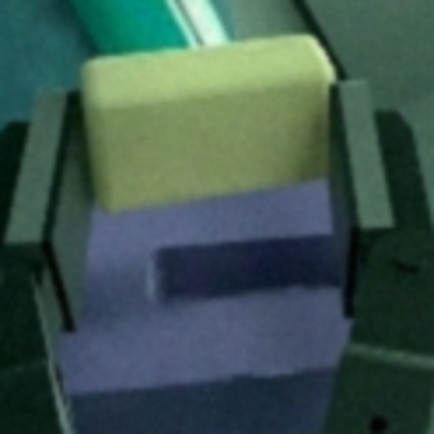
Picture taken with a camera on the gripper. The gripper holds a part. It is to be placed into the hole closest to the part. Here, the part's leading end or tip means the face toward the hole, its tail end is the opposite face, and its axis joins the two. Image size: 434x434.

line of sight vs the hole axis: 48 degrees
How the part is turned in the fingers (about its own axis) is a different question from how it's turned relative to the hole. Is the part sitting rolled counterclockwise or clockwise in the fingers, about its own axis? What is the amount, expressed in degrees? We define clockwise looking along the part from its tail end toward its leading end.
11 degrees counterclockwise
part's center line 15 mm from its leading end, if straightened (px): [205, 110]
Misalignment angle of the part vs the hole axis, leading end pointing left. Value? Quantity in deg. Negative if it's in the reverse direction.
1
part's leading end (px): [212, 178]
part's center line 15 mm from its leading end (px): [206, 108]
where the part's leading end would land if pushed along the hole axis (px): [224, 290]
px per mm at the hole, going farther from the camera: 3.2
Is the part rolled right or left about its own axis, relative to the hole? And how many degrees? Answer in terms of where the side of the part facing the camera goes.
10 degrees right
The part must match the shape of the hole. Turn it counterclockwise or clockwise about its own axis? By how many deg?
10 degrees clockwise
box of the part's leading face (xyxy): [93, 142, 331, 219]
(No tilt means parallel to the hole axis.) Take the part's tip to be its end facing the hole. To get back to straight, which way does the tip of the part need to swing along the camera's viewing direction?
Away from the camera
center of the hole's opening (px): [256, 266]
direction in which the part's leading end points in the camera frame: [-0.02, 0.82, 0.57]
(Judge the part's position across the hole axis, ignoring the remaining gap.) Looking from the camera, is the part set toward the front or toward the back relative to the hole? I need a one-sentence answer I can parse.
It is set toward the front.
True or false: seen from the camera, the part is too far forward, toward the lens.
True
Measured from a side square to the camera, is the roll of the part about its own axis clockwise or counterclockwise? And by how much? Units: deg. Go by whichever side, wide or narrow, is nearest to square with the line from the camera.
8 degrees counterclockwise
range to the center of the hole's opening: 20.1 cm
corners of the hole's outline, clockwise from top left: [149, 248], [357, 231], [368, 285], [145, 304]
